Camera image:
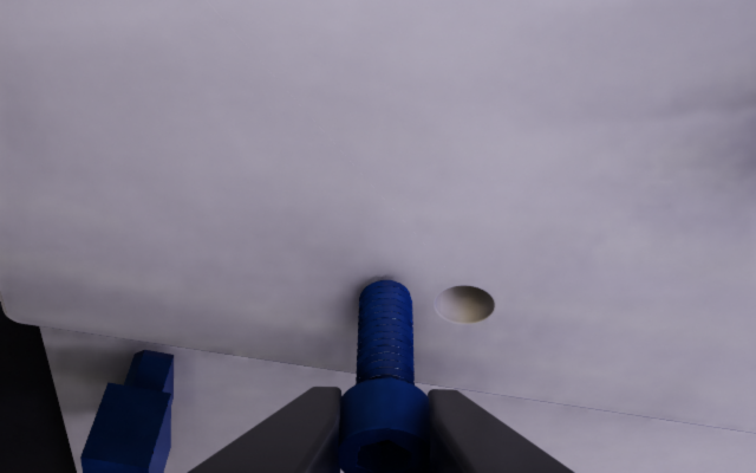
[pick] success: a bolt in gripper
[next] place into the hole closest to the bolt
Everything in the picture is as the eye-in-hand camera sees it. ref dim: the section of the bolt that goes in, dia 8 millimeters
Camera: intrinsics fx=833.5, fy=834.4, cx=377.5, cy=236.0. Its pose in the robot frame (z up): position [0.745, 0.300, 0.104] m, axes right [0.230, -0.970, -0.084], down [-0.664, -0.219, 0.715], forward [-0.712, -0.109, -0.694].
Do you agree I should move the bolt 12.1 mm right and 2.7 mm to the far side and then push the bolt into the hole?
No. Swing the bolt's rear end 4° left and 5° to the far side, pivoting on its leading end. Then make that move, and slide it straight in.
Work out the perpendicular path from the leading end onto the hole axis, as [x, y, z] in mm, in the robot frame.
[0.2, -12.4, 0.0]
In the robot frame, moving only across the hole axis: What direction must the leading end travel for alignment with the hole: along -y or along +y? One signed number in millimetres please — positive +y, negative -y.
-12.4
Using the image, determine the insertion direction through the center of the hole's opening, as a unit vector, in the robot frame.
[0.00, 0.00, -1.00]
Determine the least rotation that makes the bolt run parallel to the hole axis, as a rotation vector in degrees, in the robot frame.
[-3, -6, 0]
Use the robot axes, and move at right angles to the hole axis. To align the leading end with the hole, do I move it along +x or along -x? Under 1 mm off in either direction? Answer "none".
none
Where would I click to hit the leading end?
(385, 299)
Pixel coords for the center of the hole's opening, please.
(464, 305)
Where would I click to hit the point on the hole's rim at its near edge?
(466, 286)
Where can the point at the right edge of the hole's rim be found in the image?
(493, 307)
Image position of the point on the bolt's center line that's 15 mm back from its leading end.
(385, 376)
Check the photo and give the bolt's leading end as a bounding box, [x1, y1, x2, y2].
[359, 279, 412, 317]
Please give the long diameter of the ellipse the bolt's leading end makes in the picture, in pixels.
54
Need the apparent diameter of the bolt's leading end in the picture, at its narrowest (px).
38
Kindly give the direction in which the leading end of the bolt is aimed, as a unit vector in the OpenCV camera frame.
[0.01, -0.65, 0.76]
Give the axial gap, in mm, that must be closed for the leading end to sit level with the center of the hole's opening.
1.9 mm
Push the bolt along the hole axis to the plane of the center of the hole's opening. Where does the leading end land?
(386, 289)
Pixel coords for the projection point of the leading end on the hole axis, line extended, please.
(464, 315)
